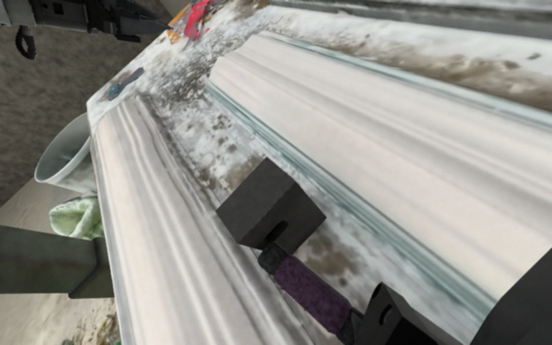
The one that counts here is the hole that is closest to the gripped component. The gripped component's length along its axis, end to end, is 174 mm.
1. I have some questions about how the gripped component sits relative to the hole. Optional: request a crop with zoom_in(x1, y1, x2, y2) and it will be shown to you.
zoom_in(240, 160, 410, 330)
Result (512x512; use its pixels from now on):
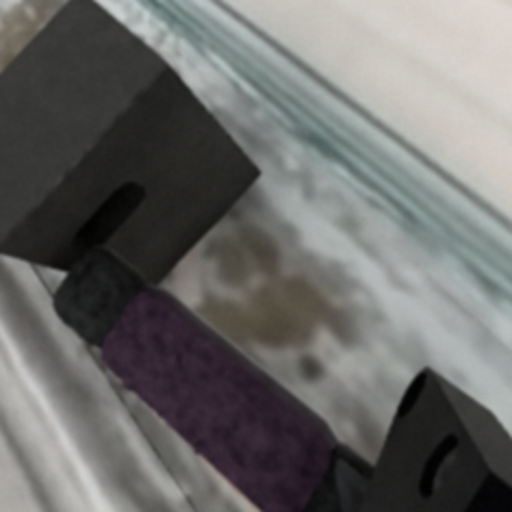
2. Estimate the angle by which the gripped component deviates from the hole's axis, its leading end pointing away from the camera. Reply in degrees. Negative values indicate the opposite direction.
-8
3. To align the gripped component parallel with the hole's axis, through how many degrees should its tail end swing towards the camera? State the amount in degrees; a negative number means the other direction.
8
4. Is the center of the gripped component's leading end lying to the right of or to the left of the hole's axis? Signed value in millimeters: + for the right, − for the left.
-14
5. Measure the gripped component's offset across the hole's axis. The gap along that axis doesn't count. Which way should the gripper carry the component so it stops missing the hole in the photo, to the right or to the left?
It should carry it to the right.
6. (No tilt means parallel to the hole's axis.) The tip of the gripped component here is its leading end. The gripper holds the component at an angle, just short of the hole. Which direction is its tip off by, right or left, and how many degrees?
Left, 10 degrees
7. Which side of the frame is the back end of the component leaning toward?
Right
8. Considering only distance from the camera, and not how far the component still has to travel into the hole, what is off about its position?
It is too far from the camera
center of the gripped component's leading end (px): (72, 271)
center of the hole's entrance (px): (109, 218)
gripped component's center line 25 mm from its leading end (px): (160, 349)
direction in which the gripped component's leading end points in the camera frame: [-0.76, -0.49, 0.44]
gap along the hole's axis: 2 mm
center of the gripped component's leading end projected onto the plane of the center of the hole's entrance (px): (66, 263)
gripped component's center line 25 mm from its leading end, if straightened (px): (143, 364)
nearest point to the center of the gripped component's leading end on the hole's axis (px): (115, 225)
